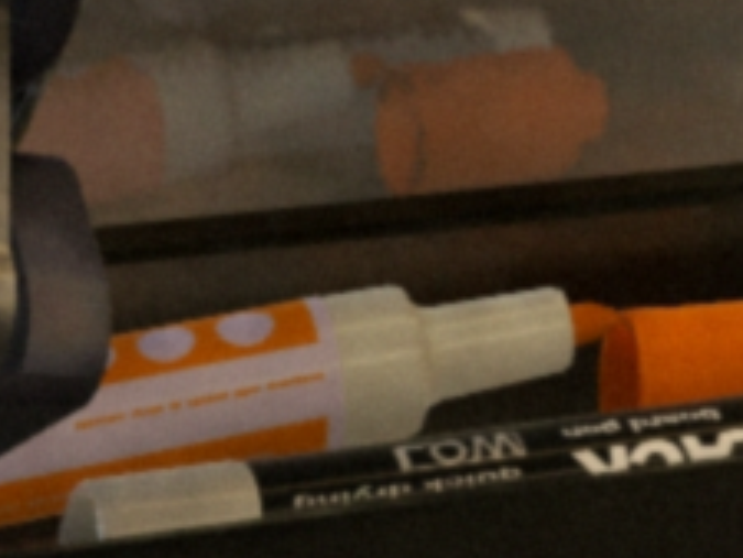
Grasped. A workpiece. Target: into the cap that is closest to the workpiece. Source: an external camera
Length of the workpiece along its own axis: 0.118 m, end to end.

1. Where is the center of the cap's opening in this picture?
(620, 388)

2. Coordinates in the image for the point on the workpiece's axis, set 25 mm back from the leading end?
(402, 347)

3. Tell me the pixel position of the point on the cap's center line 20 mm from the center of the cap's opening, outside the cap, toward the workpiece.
(451, 393)

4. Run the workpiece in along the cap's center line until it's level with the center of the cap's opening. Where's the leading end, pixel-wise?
(631, 317)

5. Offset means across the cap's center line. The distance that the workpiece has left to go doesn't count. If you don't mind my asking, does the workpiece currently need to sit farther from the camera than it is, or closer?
farther

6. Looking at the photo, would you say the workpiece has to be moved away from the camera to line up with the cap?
Yes

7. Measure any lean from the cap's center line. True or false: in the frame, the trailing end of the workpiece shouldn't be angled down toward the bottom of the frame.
True

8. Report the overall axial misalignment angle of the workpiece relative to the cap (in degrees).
7

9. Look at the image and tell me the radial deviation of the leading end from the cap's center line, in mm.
9
